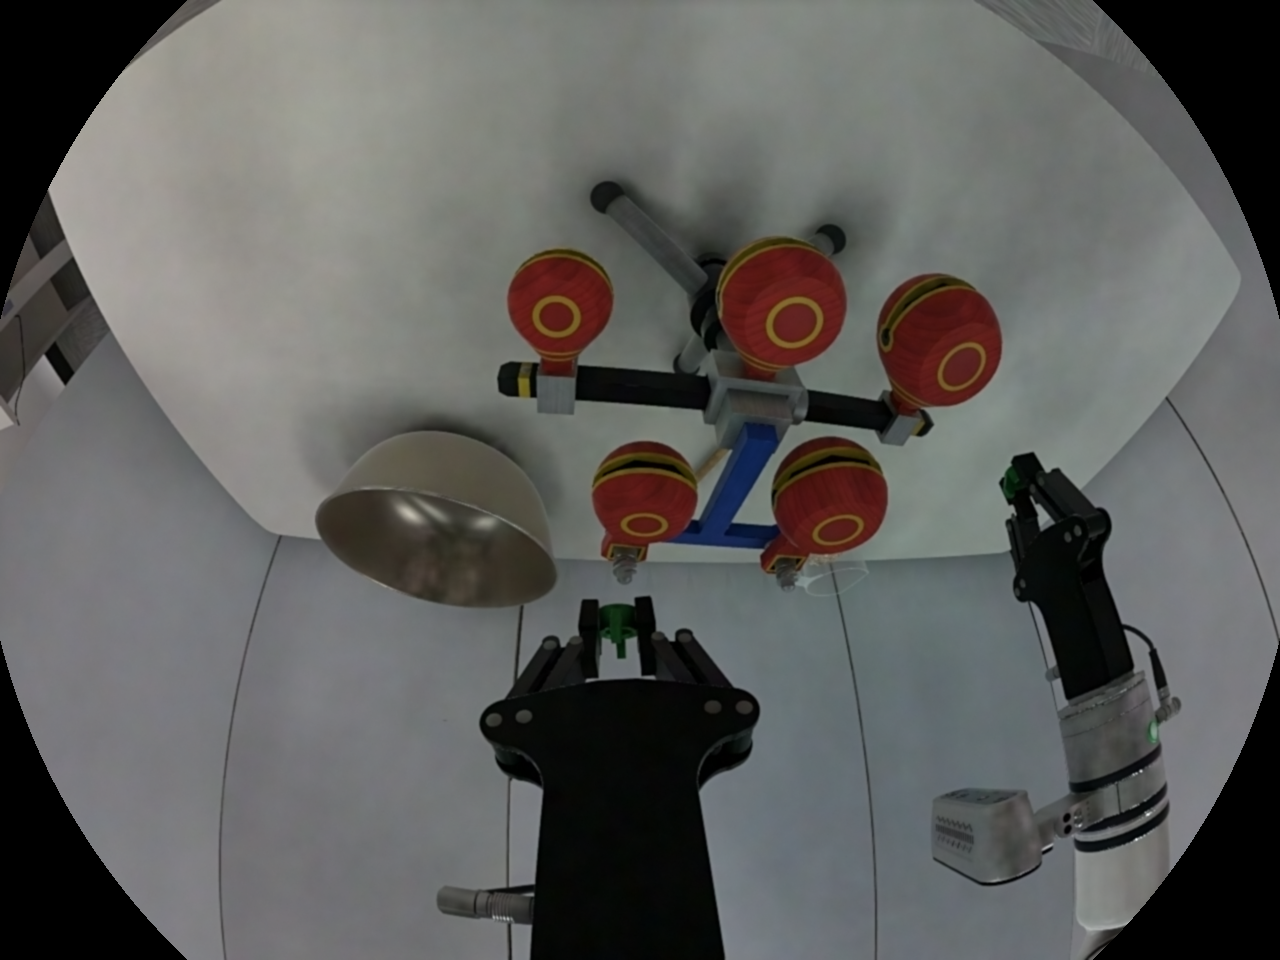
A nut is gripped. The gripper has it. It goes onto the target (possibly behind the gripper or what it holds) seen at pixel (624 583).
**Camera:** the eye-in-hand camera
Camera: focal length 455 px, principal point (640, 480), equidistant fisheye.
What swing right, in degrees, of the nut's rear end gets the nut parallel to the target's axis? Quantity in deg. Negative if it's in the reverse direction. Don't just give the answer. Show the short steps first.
Leading end at (618, 610)
10 mm back along its center line: (618, 631)
If it were straight, that would be at (617, 631)
The difference has a component of 0.7 px right
At about 2.35 px/mm, that's 0.7 / 2.35 = 0.3 mm
Its rear end leans asin(0.3 / 10) = 2° that way, so its leading end points left
Answer: -2
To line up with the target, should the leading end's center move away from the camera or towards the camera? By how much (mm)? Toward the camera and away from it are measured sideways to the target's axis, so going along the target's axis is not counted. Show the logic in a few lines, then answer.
Leading end at (618, 610), target at (624, 583)
Gap along the axis ≈ 13.1 mm
Pushed straight on, it lands at (618, 582)
Its miss has a component of 0.0 px towards the camera
Scale that way ≈ 0.88 px/mm
Offset = 0.0 / 0.88 = 0.0 mm
Answer: 0.0 mm
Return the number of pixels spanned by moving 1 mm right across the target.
2.2
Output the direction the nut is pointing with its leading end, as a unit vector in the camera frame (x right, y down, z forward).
[-0.04, -0.80, 0.60]
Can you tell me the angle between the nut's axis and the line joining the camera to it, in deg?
69 degrees
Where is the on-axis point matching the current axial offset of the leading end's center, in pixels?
(624, 610)
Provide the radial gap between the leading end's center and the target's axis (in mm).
2.8 mm
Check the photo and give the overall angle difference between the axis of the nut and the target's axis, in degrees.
2 degrees
